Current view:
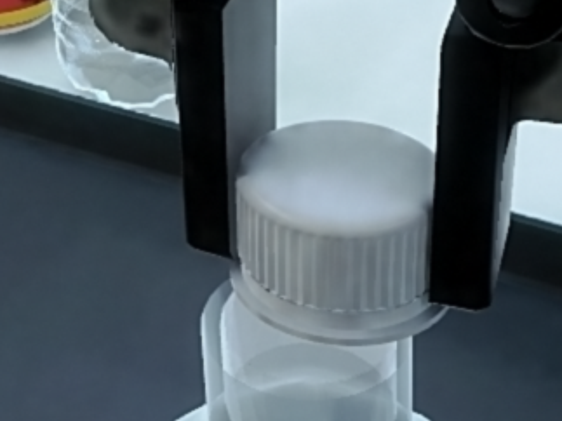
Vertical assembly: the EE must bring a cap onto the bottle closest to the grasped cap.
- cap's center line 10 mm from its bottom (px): (340, 212)
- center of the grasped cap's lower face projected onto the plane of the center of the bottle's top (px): (340, 323)
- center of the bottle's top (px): (307, 321)

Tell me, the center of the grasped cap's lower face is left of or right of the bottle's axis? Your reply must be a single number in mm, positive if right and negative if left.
4.1
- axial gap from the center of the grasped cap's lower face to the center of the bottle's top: 7.2 mm
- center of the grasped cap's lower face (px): (340, 279)

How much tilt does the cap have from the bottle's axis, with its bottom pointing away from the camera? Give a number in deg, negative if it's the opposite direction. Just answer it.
-4
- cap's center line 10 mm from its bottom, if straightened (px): (340, 215)
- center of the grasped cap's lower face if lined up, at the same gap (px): (307, 278)
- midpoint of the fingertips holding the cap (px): (347, 243)
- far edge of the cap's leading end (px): (338, 217)
